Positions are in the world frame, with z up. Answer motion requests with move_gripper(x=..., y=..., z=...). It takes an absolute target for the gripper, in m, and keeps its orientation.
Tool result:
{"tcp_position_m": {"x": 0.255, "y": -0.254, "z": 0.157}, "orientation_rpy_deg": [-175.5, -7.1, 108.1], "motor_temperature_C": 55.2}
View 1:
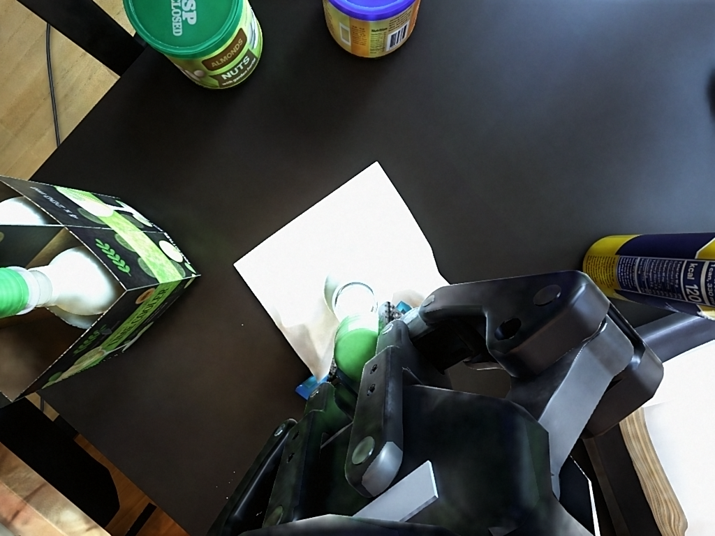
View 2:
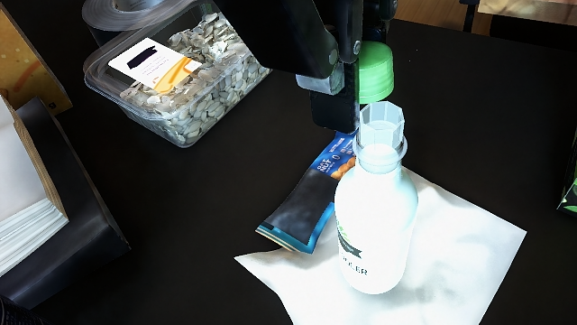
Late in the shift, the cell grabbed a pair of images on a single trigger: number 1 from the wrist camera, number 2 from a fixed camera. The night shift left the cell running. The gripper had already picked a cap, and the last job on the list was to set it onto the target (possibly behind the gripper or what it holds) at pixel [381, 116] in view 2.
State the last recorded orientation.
[-175.5, -7.1, 108.1]

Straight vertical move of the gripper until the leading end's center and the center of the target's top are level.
move_gripper(x=0.255, y=-0.254, z=0.148)
